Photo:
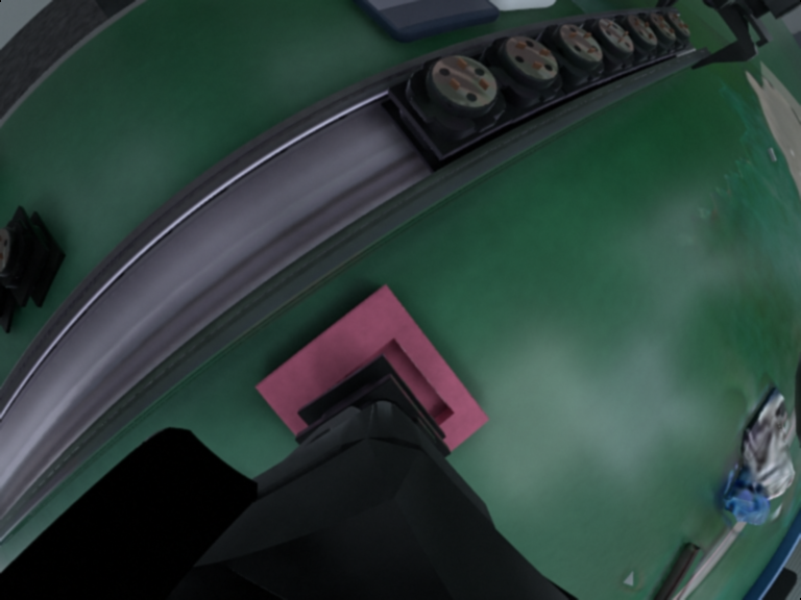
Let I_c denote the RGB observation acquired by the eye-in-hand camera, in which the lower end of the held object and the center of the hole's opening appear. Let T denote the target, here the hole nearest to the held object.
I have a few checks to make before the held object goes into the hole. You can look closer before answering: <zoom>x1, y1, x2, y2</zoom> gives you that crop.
<zoom>230, 240, 550, 560</zoom>
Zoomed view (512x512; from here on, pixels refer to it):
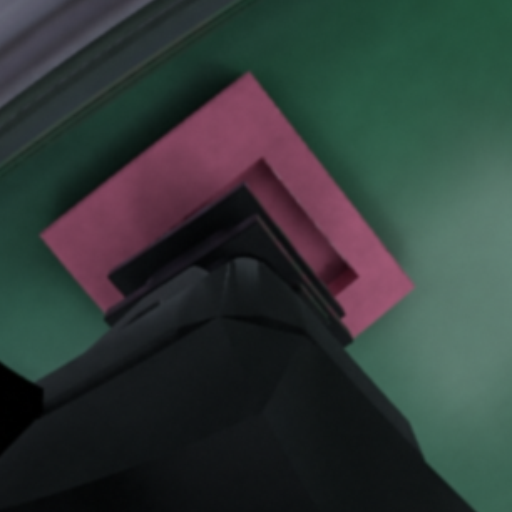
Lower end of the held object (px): (228, 292)
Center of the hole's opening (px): (253, 266)
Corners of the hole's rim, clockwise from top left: (141, 250), (263, 155), (360, 276), (244, 365)
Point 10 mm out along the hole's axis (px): (257, 276)
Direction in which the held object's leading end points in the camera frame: [-0.10, -0.15, 0.98]
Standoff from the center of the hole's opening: 17.4 mm
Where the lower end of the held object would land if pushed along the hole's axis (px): (224, 273)
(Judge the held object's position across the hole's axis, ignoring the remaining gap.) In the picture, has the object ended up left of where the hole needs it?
Yes
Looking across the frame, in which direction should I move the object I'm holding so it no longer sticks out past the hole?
To the right.
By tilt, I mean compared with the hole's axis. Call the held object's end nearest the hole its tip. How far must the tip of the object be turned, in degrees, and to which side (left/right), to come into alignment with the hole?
5.8 degrees, left
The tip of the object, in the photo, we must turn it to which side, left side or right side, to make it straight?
left
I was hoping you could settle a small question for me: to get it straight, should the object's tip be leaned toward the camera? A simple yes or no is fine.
No
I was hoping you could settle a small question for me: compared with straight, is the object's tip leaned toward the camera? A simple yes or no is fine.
Yes
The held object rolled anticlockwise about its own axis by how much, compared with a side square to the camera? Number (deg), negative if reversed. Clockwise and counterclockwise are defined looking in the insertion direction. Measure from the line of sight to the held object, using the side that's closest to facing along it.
34.0
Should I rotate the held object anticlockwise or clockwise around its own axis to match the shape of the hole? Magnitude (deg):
2.0° anticlockwise
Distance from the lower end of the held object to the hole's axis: 8.5 mm
